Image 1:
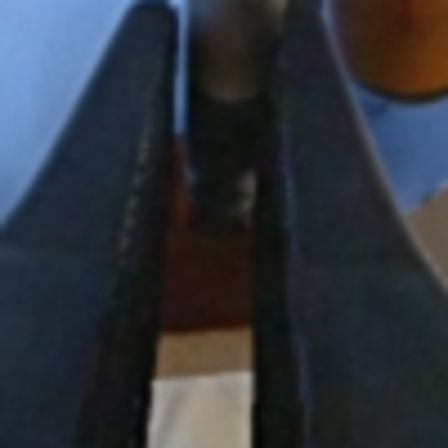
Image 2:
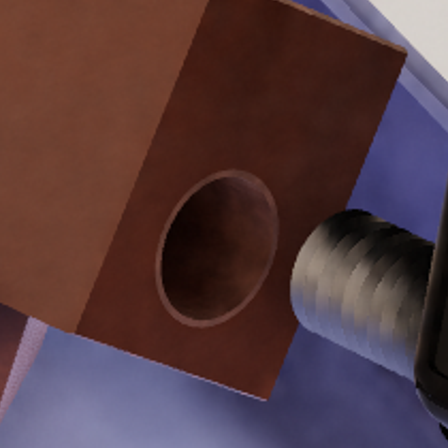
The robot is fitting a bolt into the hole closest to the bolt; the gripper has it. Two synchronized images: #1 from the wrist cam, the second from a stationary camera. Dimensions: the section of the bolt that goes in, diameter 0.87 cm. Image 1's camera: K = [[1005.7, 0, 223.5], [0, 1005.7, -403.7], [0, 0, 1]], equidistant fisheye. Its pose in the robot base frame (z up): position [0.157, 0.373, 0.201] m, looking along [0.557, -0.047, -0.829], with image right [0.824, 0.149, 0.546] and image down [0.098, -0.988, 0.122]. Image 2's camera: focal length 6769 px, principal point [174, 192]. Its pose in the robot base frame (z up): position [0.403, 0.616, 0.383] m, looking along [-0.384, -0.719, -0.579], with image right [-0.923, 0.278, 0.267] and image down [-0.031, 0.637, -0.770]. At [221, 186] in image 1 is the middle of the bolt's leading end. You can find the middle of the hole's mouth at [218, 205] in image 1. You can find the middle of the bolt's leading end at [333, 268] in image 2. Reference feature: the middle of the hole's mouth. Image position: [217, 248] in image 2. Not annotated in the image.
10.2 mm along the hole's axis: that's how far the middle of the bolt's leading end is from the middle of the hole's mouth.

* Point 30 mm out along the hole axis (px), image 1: [228, 95]
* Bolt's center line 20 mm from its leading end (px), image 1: [227, 105]
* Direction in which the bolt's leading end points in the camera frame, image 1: [-0.03, 0.86, 0.51]
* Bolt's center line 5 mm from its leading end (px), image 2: [383, 292]
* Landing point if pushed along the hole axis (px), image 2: [230, 224]
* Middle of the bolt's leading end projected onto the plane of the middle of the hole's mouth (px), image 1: [218, 218]

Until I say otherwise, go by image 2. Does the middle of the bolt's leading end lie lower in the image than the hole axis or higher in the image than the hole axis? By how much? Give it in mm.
1.9 mm higher

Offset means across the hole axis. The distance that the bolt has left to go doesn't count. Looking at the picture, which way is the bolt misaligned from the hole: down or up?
Up

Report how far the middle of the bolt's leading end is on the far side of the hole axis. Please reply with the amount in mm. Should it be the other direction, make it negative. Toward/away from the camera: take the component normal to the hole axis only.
0.2
